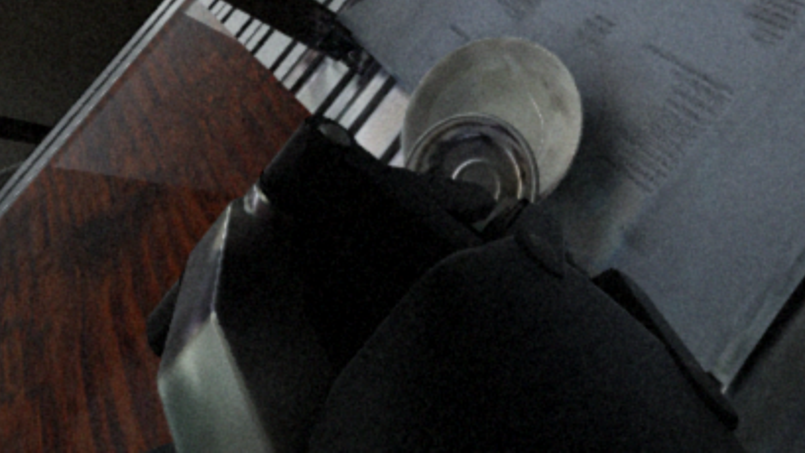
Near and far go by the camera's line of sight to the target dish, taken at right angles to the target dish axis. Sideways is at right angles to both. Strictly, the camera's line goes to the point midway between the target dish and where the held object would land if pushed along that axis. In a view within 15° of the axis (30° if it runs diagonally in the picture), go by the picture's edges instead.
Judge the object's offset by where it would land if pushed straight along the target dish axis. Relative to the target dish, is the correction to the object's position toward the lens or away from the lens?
Away from the lens
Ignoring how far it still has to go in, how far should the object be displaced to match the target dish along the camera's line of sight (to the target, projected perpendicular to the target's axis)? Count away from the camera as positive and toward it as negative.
+17.7 mm
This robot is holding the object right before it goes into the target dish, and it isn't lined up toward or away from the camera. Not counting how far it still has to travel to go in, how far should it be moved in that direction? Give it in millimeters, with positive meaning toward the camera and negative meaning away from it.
-17.7 mm
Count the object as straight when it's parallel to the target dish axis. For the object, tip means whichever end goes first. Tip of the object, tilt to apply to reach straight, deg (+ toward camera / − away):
6.1°
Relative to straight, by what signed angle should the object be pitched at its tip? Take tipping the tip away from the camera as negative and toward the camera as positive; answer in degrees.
+6.1°
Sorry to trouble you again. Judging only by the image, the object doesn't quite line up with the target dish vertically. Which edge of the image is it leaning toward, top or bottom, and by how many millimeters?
Bottom, 29.3 mm
